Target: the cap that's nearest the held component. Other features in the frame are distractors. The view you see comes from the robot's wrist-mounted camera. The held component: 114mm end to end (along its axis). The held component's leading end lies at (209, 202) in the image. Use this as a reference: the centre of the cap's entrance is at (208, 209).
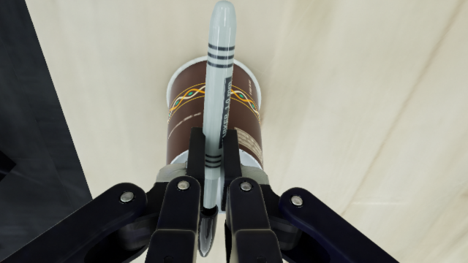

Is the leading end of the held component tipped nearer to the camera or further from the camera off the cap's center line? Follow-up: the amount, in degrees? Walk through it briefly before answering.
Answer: If it were straight, the held component would be seen about 40° from end-on
It's seen about 39° from end-on
Its rear end leans 40 - 39 = 1° nearer to the camera, so its leading end points further from the camera
Answer: 1 degree further

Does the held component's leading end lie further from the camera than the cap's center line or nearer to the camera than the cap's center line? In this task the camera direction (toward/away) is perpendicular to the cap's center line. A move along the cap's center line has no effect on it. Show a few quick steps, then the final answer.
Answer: Leading end at (209, 202), cap at (208, 209)
Gap along the axis ≈ 3.8 mm
Pushed straight in, it lands at (208, 206)
Its miss has a component of 2.5 px further from the camera
Scale that way ≈ 1.29 px/mm
Offset = 2.5 / 1.29 = 1.9 mm
Answer: Further

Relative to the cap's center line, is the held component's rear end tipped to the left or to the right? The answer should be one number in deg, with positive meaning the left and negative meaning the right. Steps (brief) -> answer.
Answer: Leading end at (209, 202)
50 mm back along its center line: (214, 138)
If it were straight, that would be at (215, 138)
The difference has a component of 1.3 px to the left
At about 1.94 px/mm, that's 1.3 / 1.94 = 0.7 mm
Its rear end leans asin(0.7 / 50) = 1° that way, so its leading end points to the right
Answer: 1
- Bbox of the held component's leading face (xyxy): [201, 197, 216, 208]
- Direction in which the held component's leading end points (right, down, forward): [-0.11, 0.82, 0.56]
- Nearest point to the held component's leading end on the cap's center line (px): (208, 205)
